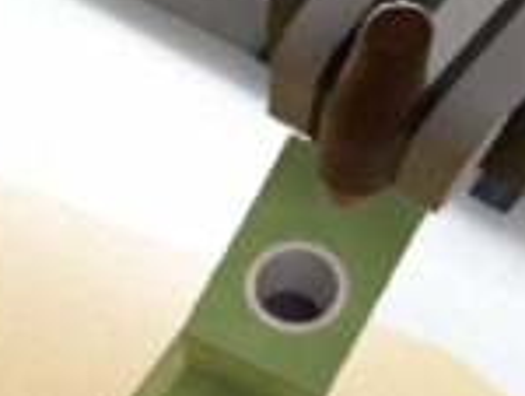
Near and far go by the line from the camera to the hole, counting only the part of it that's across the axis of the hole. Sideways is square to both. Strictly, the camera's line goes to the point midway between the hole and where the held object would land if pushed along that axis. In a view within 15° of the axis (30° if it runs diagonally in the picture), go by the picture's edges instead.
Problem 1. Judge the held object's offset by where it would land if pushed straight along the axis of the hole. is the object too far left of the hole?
no
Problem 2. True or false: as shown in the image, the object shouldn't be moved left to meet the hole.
False
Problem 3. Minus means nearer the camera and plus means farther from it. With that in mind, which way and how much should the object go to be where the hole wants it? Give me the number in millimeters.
-7.2 mm
